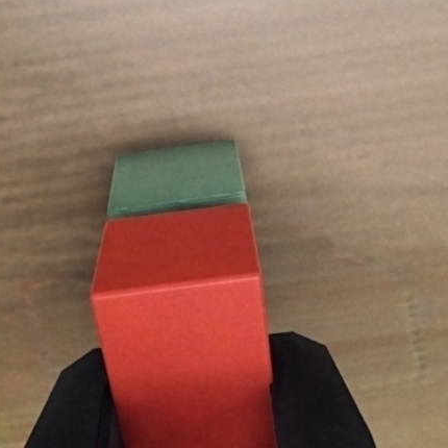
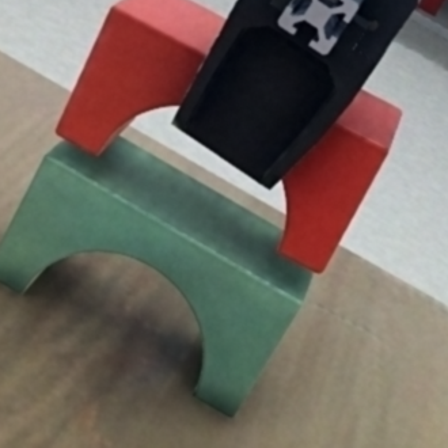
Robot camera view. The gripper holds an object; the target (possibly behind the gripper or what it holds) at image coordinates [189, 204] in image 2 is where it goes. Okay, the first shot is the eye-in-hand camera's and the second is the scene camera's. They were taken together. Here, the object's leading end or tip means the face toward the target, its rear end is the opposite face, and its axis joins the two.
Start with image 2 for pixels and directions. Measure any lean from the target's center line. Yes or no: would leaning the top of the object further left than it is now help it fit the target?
no

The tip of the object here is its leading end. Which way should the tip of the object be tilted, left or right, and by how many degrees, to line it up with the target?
Left, 2 degrees

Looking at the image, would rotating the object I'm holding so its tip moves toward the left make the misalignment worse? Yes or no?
No
